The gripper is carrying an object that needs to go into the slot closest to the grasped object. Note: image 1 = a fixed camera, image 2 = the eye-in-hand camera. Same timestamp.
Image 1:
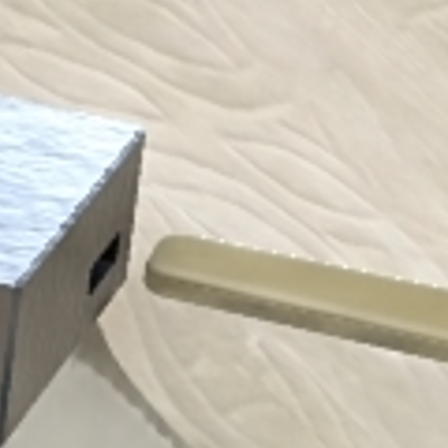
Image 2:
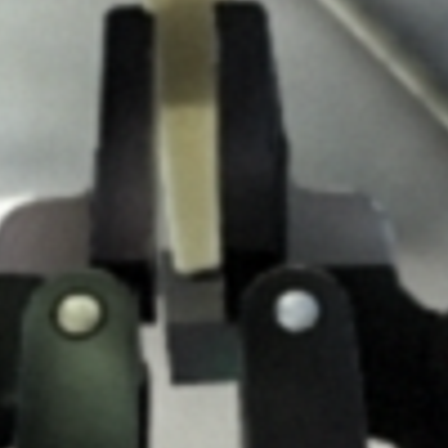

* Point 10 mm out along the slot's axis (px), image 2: (216, 250)
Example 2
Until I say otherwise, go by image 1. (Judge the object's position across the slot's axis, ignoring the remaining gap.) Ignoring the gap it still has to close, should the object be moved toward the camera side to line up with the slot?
Yes
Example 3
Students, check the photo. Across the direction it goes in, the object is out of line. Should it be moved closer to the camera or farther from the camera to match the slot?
Closer
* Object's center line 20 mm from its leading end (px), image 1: (353, 304)
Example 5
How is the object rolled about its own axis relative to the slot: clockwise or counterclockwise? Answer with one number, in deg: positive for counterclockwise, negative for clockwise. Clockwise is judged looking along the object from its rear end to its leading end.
+8
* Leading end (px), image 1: (150, 259)
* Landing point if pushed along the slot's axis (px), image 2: (198, 273)
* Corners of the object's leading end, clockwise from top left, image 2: (174, 263), (219, 255), (222, 267), (177, 275)
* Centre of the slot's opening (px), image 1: (104, 263)
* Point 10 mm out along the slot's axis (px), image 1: (205, 286)
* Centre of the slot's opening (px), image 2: (216, 272)
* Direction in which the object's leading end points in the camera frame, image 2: [0.01, 0.62, 0.79]
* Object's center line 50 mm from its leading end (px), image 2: (193, 122)
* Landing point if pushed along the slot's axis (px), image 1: (114, 251)
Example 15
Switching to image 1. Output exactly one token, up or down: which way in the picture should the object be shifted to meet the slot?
down
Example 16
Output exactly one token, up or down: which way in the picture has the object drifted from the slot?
up
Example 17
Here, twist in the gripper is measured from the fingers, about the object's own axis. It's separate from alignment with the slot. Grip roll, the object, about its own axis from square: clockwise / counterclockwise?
Counterclockwise
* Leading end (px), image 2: (198, 265)
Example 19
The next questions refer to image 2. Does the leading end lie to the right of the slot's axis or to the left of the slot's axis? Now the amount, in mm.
Left, 3.5 mm
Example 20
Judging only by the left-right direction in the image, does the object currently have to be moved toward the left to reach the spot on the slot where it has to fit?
No
